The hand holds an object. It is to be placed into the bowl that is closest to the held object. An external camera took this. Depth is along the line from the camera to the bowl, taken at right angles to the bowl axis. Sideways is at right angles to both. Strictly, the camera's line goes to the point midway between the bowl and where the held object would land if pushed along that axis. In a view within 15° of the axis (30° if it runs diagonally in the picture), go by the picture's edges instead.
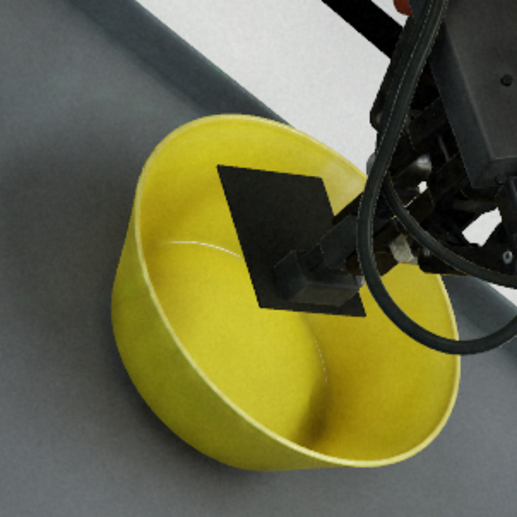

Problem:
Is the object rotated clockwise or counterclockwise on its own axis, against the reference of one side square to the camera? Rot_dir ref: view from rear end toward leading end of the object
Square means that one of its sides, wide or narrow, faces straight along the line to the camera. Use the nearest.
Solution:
Clockwise
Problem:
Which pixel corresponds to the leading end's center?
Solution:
(290, 242)
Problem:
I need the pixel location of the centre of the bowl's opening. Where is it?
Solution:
(302, 284)
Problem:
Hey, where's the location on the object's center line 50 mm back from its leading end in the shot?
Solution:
(360, 184)
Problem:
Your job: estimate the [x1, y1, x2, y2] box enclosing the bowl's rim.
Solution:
[140, 118, 455, 460]
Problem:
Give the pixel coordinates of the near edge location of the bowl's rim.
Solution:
(202, 369)
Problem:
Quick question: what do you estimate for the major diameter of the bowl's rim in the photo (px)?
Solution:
391 px
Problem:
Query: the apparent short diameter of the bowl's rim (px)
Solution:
250 px
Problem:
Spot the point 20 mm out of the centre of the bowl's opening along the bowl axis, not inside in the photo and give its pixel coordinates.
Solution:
(329, 262)
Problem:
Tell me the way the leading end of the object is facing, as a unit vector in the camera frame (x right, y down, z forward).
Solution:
[-0.59, 0.50, 0.63]
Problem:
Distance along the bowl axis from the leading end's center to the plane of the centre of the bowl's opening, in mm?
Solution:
9.1 mm
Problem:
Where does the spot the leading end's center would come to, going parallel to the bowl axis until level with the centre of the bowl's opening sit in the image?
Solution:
(277, 252)
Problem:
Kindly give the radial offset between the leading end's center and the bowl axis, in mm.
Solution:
17.6 mm
